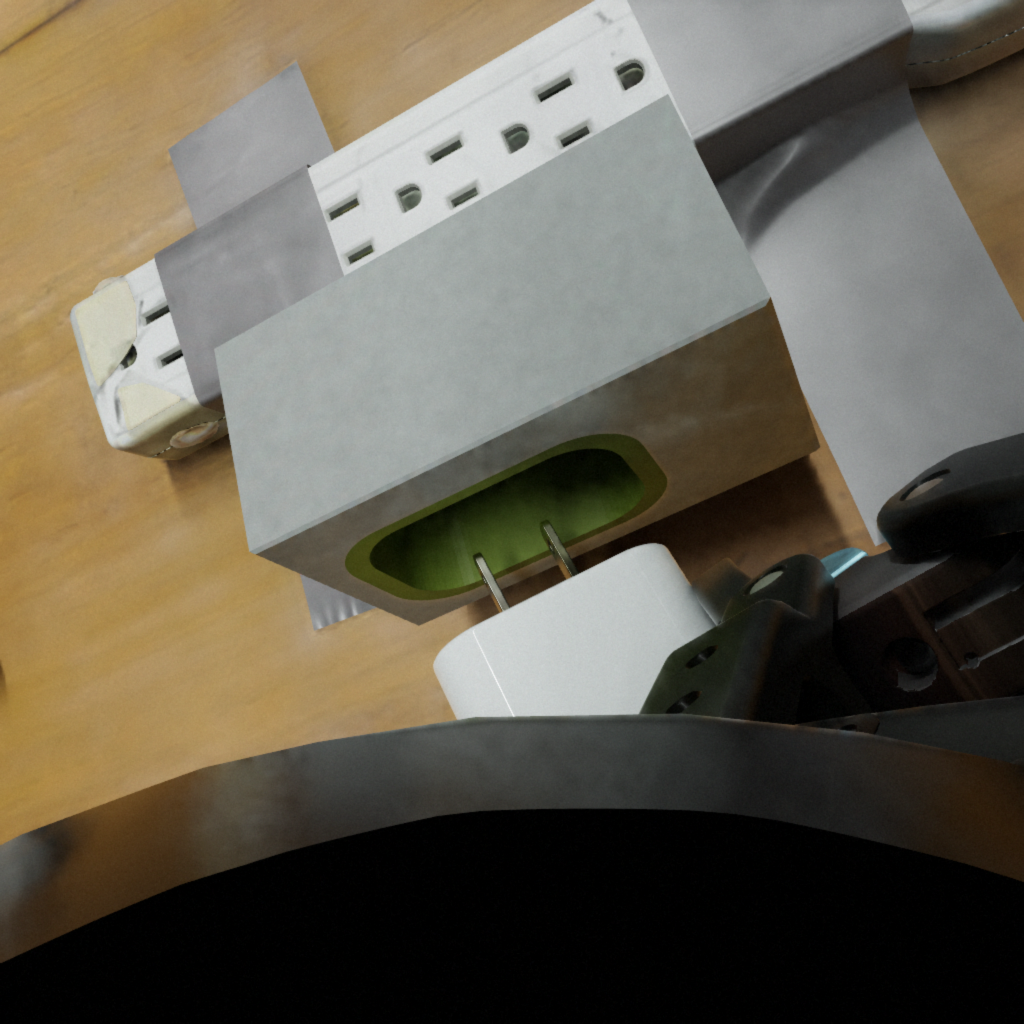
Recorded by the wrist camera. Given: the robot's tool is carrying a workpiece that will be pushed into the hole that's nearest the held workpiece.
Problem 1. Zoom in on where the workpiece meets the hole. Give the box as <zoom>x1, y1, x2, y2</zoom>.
<zoom>180, 430, 720, 970</zoom>
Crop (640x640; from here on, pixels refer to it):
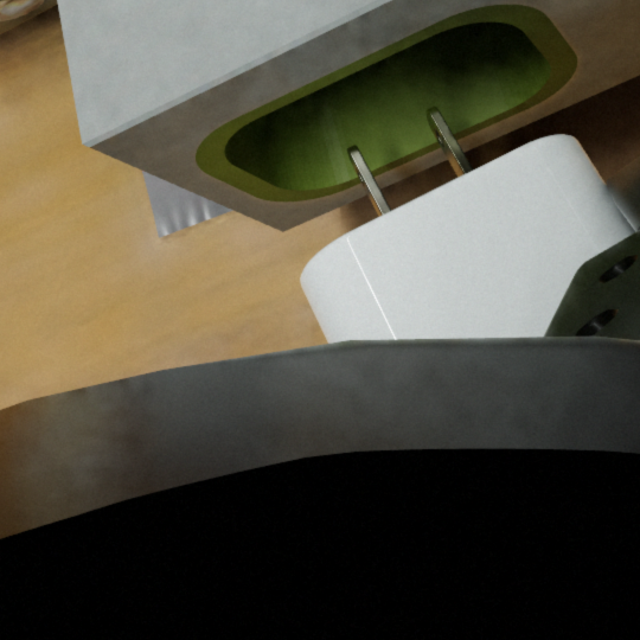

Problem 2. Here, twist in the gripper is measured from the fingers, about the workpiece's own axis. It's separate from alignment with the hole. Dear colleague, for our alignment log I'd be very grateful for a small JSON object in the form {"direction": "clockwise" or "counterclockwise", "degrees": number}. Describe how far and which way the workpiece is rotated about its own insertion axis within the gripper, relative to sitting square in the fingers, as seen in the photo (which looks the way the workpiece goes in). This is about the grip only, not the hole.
{"direction": "clockwise", "degrees": 17.6}

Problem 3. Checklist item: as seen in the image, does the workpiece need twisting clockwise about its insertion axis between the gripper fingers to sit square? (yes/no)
No

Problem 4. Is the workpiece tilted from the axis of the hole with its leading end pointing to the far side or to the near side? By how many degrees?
1.1° to the far side

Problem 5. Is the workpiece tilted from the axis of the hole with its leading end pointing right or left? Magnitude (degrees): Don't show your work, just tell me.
10.7° left

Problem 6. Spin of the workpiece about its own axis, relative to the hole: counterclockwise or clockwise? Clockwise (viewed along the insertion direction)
clockwise

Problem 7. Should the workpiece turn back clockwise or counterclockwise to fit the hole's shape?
counterclockwise
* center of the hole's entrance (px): (390, 114)
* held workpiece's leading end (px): (391, 131)
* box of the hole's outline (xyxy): [226, 22, 550, 189]
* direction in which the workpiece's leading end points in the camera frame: [-0.44, -0.78, 0.44]
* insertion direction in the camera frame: [-0.27, -0.86, 0.43]
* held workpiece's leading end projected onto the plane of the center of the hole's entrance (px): (386, 115)
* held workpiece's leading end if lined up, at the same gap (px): (395, 130)
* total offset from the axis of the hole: 0.6 mm
